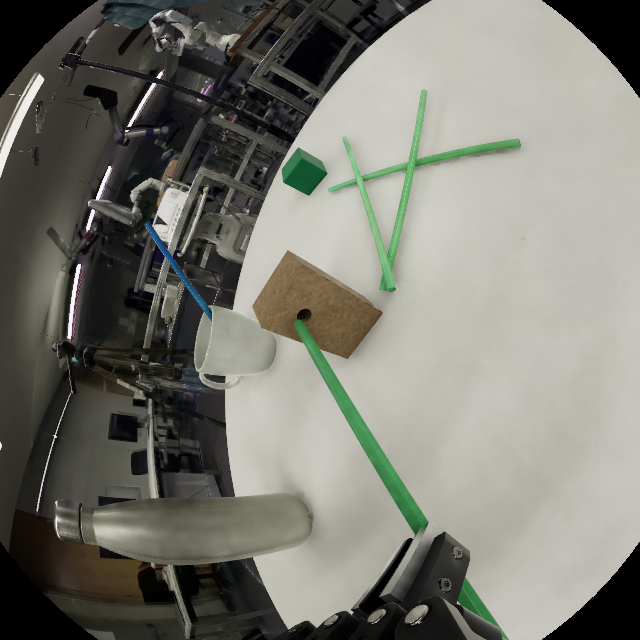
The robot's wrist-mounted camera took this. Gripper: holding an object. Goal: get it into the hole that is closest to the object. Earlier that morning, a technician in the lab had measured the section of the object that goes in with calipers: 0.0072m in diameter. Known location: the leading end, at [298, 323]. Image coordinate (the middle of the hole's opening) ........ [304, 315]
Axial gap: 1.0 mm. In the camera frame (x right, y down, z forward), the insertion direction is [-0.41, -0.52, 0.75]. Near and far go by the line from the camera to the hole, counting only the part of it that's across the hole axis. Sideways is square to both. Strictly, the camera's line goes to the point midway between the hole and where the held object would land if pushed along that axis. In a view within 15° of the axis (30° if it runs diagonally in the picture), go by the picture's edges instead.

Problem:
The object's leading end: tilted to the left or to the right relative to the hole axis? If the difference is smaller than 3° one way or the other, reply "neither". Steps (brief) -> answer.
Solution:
Leading end at [298, 323]
50 mm back along its center line: [325, 369]
If it were straight, that would be at [329, 369]
The difference has a component of 3.3 px to the left
At about 1.72 px/mm, that's 3.3 / 1.72 = 1.9 mm
Its back end leans asin(1.9 / 50) = 2° that way, so its leading end points to the right
Answer: neither
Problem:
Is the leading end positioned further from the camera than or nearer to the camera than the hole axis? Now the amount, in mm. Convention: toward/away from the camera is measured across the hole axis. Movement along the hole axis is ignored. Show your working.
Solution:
Leading end at [298, 323], hole at [304, 315]
Gap along the axis ≈ 1.0 mm
Pushed straight in, it lands at [298, 323]
Its miss has a component of 2.9 px further from the camera
Scale that way ≈ 1.08 px/mm
Offset = 2.9 / 1.08 = 2.7 mm
Answer: 2.7 mm further
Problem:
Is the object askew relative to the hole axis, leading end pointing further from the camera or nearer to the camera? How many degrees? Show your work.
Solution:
Leading end at [298, 323]
50 mm back along its center line: [325, 369]
If it were straight, that would be at [329, 369]
The difference has a component of 2.2 px nearer to the camera
At about 1.08 px/mm, that's 2.2 / 1.08 = 2.0 mm
Its back end leans asin(2.0 / 50) = 2° that way, so its leading end points further from the camera
Answer: 2° further
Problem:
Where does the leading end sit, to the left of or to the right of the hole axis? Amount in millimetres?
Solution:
6.8 mm left
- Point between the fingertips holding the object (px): [434, 546]
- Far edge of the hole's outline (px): [307, 320]
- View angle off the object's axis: 37°
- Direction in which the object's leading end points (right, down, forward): [-0.37, -0.52, 0.78]
